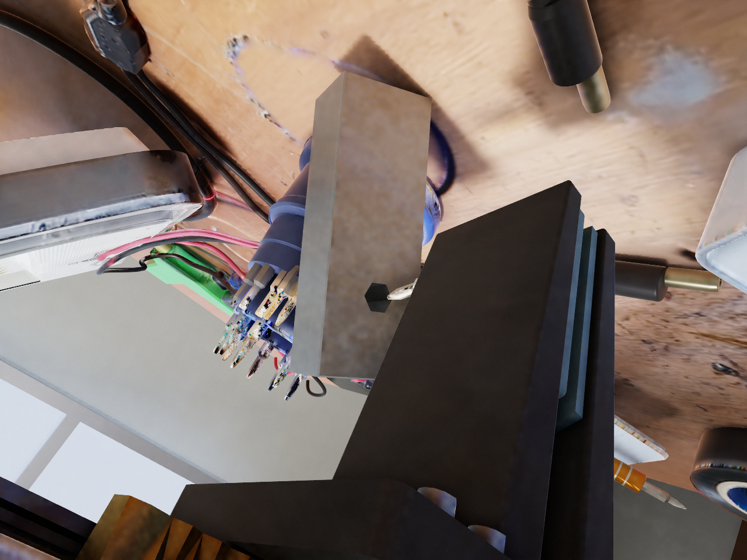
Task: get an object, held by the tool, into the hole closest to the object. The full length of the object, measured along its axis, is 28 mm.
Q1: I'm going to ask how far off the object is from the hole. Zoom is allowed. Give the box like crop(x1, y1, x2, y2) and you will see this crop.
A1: crop(330, 250, 430, 350)
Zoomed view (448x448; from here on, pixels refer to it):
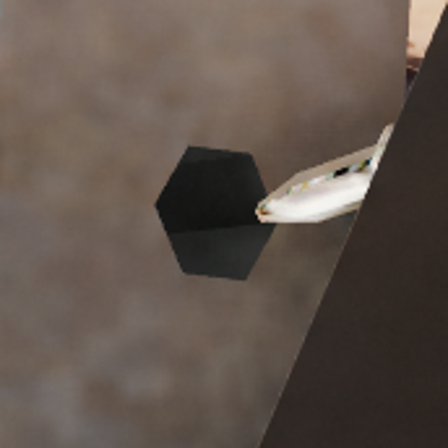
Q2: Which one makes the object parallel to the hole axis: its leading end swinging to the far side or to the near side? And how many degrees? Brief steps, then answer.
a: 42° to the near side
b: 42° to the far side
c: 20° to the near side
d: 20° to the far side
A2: If it were straight, the object would be seen about 29° from end-on
It's seen about 49° from end-on
Its back end leans 49 - 29 = 20° to the far side, so its leading end points to the near side
=> d
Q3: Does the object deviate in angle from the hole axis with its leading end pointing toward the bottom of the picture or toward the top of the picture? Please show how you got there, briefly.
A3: Leading end at [260, 214]
10 mm back along its center line: [401, 162]
If it were straight, that would be at [357, 202]
The difference has a component of 34.9 px toward the top of the picture
At about 20.14 px/mm, that's 34.9 / 20.14 = 1.7 mm
Its back end leans asin(1.7 / 10) = 10° that way, so its leading end points toward the bottom of the picture
=> down
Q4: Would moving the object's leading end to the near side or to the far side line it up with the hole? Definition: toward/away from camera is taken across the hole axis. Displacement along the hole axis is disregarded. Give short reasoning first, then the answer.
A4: Leading end at [260, 214], hole at [217, 213]
Gap along the axis ≈ 3.0 mm
Pushed straight in, it lands at [234, 217]
Its miss has a component of 16.6 px to the far side
Scale that way ≈ 16.33 px/mm
Offset = 16.6 / 16.33 = 1.0 mm
=> near side
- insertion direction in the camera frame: [-0.46, 0.08, 0.89]
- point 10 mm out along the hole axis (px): [309, 202]
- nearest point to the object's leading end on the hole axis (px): [243, 210]
